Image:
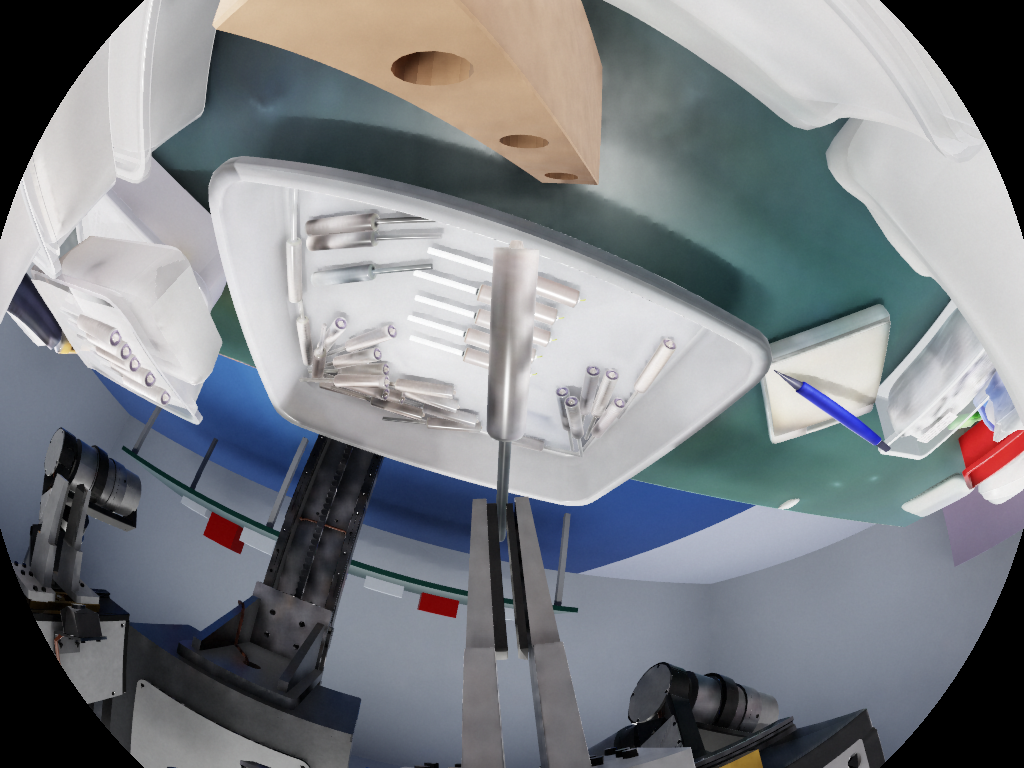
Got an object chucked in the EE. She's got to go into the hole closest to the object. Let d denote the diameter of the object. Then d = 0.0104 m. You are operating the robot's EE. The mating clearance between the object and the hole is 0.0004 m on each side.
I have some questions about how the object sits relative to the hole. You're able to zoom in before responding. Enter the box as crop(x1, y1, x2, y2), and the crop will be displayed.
crop(320, 70, 710, 460)
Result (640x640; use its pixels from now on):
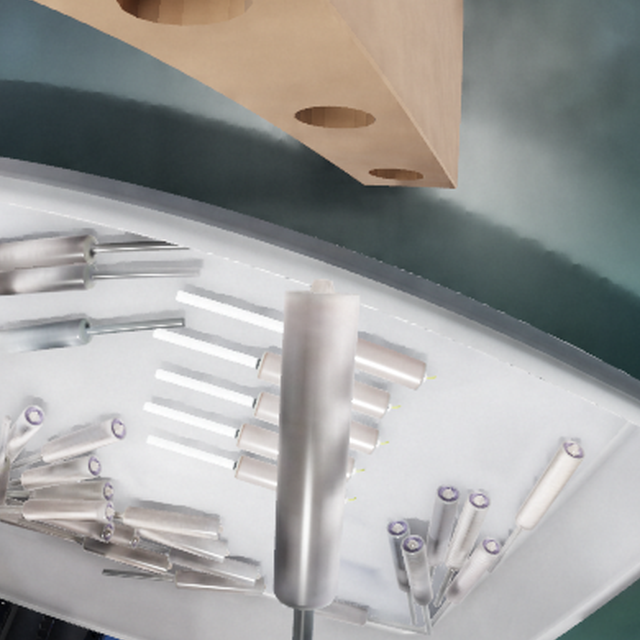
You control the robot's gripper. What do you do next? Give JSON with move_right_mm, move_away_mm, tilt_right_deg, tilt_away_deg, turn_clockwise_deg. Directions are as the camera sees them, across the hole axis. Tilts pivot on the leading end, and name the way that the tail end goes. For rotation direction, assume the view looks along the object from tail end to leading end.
{"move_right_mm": 0.4, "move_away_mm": 0.0, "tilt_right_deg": 0, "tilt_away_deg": -1, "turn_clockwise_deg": 0}
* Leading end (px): (322, 278)
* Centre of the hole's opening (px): (334, 117)
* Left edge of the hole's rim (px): (293, 116)
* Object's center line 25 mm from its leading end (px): (313, 449)
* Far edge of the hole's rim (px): (334, 128)
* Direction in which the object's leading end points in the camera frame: [0.06, -0.93, -0.37]
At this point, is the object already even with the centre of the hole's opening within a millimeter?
No
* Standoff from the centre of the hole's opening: 23.7 mm
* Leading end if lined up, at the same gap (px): (325, 279)
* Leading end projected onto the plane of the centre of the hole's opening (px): (332, 117)
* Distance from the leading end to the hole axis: 0.4 mm
